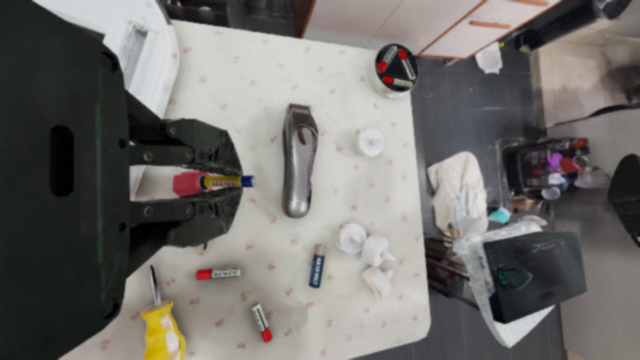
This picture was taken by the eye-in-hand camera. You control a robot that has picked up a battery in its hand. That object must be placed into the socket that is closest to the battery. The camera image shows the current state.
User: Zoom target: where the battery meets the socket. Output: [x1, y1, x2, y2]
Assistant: [160, 130, 260, 230]
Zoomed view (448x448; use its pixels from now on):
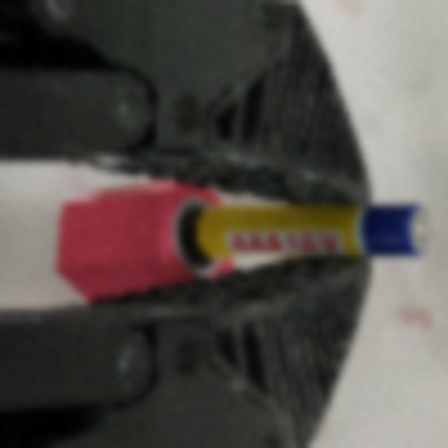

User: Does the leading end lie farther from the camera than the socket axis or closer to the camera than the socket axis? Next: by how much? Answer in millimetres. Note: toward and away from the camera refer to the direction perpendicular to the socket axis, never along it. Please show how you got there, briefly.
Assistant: Leading end at (211, 231), socket at (199, 236)
Gap along the axis ≈ 3.9 mm
Pushed straight in, it lands at (193, 234)
Its miss has a component of 5.1 px closer to the camera
Scale that way ≈ 3.3 px/mm
Offset = 5.1 / 3.3 = 1.5 mm
So: Closer, 1.5 mm
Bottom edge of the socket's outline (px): (204, 268)
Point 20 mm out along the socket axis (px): (292, 224)
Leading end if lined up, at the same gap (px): (217, 234)
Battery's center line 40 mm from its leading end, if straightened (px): (403, 206)
